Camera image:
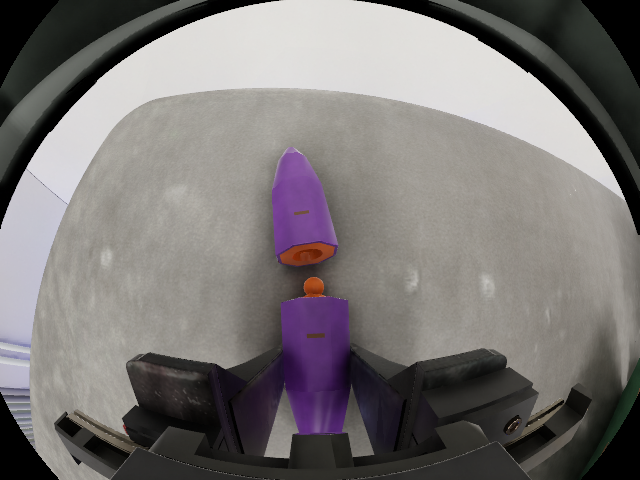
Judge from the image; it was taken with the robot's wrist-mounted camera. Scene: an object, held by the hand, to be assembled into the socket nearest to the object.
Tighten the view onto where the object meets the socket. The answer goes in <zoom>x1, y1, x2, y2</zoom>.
<zoom>240, 240, 370, 370</zoom>
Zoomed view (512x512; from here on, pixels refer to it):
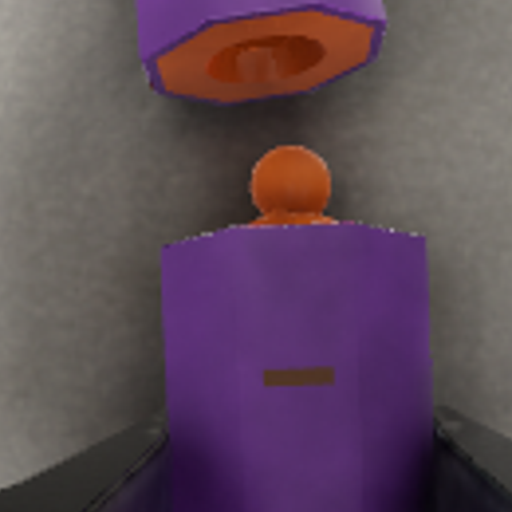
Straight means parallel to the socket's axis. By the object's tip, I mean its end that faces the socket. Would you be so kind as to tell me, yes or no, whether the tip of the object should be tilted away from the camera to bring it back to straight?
No
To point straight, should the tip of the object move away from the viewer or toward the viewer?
toward
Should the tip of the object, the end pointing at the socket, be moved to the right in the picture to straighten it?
No
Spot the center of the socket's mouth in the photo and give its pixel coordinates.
(265, 59)
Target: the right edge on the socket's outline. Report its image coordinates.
(324, 49)
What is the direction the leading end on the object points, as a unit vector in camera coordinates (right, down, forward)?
[-0.05, -0.89, 0.45]
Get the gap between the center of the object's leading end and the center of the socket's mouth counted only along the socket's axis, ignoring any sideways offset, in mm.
12.8 mm
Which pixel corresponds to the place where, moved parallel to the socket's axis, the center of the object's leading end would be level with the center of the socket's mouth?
(274, 63)
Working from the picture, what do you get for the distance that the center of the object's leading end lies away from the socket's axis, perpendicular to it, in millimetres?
2.2 mm
